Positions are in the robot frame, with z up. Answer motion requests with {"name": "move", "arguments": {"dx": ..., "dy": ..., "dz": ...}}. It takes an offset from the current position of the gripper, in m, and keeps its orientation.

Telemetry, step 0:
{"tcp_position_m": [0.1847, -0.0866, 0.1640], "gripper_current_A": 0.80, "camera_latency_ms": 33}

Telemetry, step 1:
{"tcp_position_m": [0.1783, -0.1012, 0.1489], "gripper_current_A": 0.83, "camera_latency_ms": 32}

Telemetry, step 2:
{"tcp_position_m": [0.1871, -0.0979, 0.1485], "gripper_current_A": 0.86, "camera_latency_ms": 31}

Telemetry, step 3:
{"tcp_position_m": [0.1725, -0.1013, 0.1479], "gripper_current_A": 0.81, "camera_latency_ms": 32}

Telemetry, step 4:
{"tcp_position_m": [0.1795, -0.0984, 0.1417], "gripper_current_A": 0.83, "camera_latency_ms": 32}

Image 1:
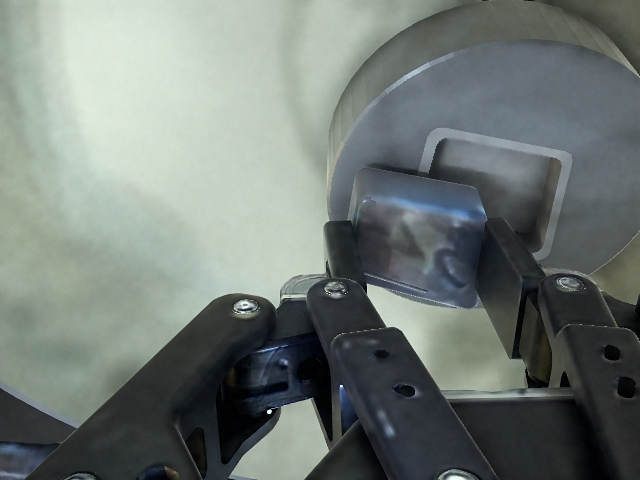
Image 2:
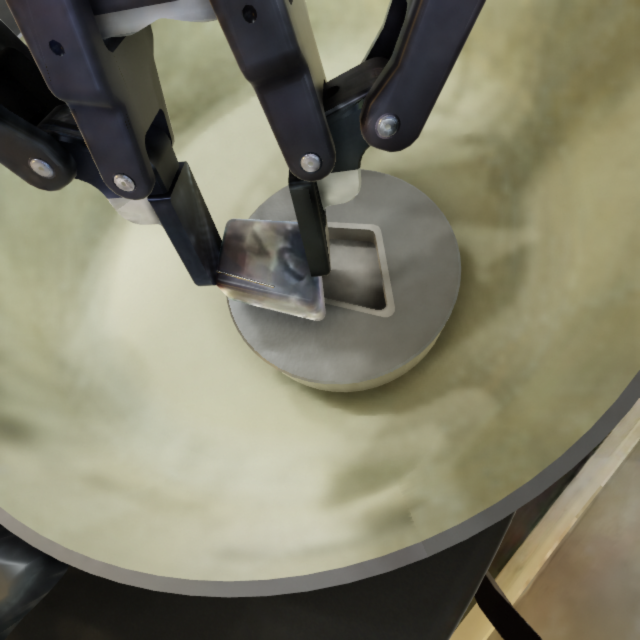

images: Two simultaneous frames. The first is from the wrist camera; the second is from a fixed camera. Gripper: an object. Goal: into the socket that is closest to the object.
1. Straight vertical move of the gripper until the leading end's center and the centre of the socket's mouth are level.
{"name": "move", "arguments": {"dx": 0.0000, "dy": 0.0000, "dz": -0.0049}}
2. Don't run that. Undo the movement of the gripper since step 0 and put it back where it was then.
{"name": "move", "arguments": {"dx": 0.0052, "dy": 0.0118, "dz": 0.0223}}
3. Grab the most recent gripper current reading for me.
0.83 A
